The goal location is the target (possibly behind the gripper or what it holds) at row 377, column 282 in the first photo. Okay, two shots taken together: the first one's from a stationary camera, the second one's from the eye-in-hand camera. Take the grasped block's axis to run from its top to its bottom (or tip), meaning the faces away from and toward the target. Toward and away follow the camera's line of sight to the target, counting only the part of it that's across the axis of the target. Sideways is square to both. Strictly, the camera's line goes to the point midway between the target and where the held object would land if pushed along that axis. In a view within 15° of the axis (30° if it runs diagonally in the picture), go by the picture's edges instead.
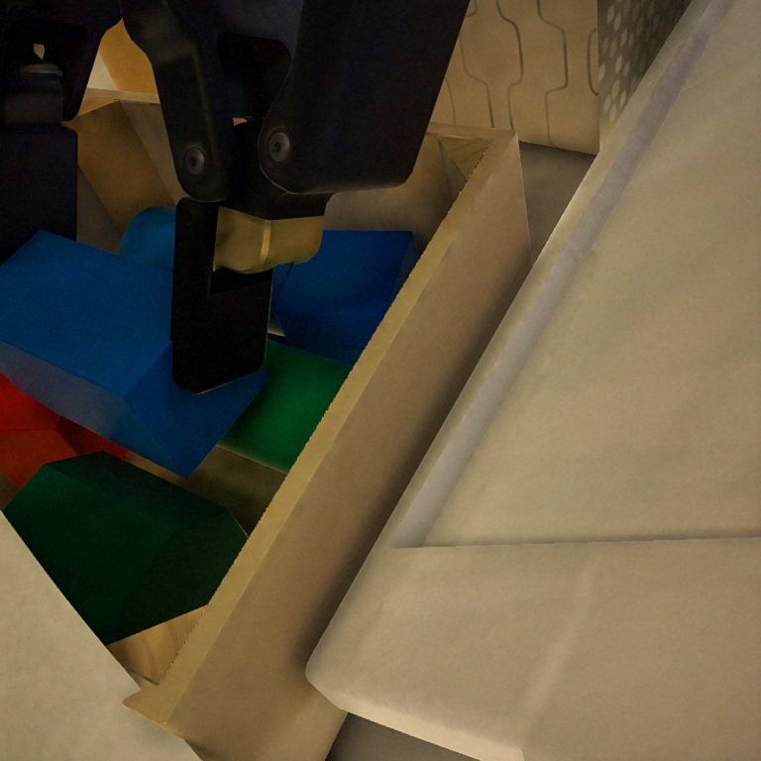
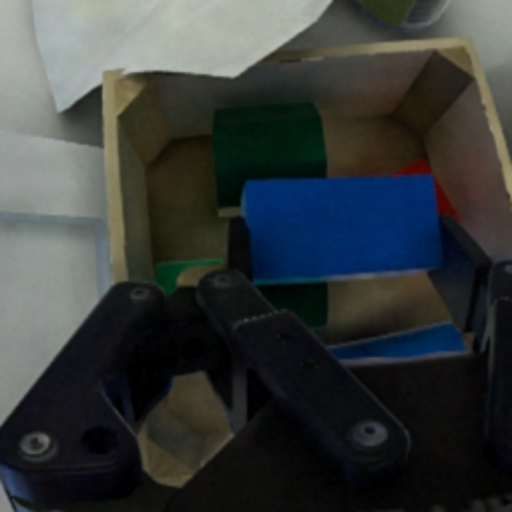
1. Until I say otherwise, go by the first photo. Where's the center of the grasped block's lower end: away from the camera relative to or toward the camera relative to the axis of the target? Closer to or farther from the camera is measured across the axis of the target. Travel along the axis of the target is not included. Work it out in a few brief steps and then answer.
Bottom at (139, 387), target at (282, 377)
Gap along the axis ≈ 2.1 mm
Pushed straight on, it lands at (143, 393)
Its miss has a component of 60.3 px away from the camera
Scale that way ≈ 3.08 px/mm
Offset = 60.3 / 3.08 = 19.6 mm
So: Away
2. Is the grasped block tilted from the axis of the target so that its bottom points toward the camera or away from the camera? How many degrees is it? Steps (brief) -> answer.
Bottom at (139, 387)
20 mm back along its center line: (97, 330)
If it were straight, that would be at (97, 332)
The difference has a component of 1.5 px away from the camera
At about 2.94 px/mm, that's 1.5 / 2.94 = 0.5 mm
Its top leans asin(0.5 / 20) = 1° that way, so its bottom points toward the camera
So: 1° toward
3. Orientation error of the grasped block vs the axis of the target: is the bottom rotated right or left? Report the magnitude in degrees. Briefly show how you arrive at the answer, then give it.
Bottom at (139, 387)
20 mm back along its center line: (97, 330)
If it were straight, that would be at (97, 332)
The difference has a component of 1.3 px right
At about 4.82 px/mm, that's 1.3 / 4.82 = 0.3 mm
Its top leans asin(0.3 / 20) = 1° that way, so its bottom points left
So: 1° left
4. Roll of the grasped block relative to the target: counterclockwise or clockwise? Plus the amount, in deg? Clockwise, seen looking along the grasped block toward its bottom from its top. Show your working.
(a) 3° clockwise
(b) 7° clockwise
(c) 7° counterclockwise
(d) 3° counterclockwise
Across its bottom, its midline runs from (97, 434) to (179, 344)
Matched to the target, that would run from (99, 435) to (177, 343)
So it's rolled about 3° clockwise
So: a
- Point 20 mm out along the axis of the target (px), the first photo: (251, 318)
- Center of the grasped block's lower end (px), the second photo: (327, 239)
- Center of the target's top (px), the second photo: (242, 294)
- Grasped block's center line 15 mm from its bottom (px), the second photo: (337, 232)
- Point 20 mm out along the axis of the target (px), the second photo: (244, 290)
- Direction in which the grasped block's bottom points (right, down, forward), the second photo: [-0.03, 0.32, 0.95]
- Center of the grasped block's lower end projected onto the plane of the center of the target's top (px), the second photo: (326, 240)
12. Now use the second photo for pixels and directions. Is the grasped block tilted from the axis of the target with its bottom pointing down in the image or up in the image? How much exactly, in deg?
1° up
